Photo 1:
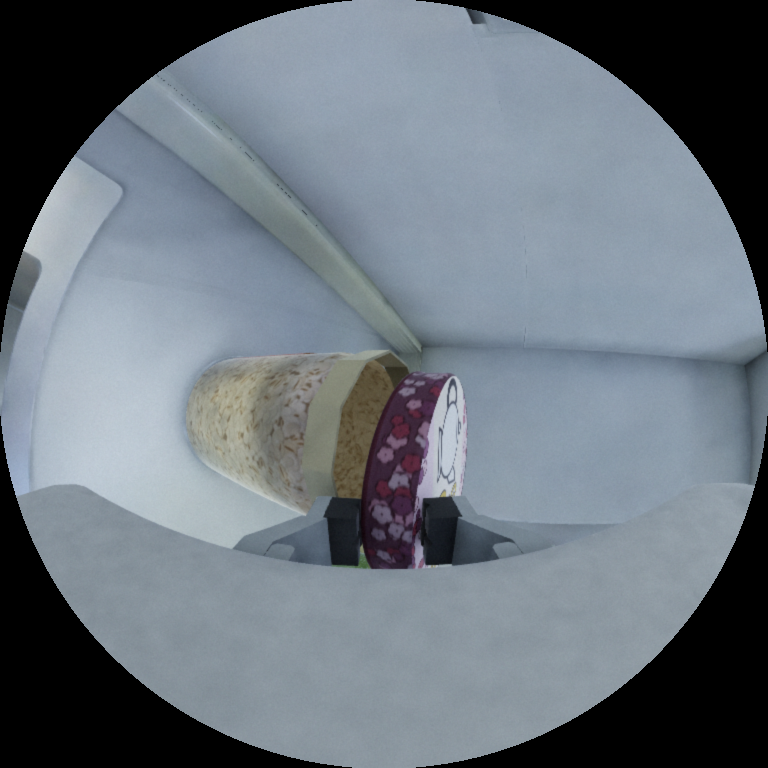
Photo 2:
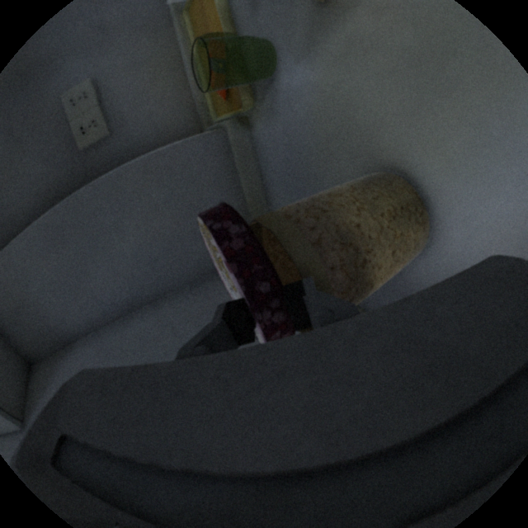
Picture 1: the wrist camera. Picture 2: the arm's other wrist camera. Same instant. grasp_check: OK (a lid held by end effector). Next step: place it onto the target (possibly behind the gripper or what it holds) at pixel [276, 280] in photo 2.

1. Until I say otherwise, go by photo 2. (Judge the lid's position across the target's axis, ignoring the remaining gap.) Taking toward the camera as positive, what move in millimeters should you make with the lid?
-6 mm
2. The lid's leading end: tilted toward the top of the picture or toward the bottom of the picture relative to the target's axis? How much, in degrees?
Up, 1 degree
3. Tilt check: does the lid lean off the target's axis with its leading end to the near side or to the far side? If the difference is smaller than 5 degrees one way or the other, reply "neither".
neither
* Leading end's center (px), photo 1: (413, 476)
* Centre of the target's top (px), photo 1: (388, 445)
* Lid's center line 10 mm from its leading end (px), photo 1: (432, 479)
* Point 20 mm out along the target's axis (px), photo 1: (426, 450)
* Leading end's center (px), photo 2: (252, 272)
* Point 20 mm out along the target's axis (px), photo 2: (252, 293)
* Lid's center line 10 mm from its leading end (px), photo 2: (240, 279)
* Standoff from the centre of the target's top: 14 mm
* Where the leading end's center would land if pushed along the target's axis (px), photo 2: (270, 263)
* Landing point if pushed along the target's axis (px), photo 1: (387, 471)
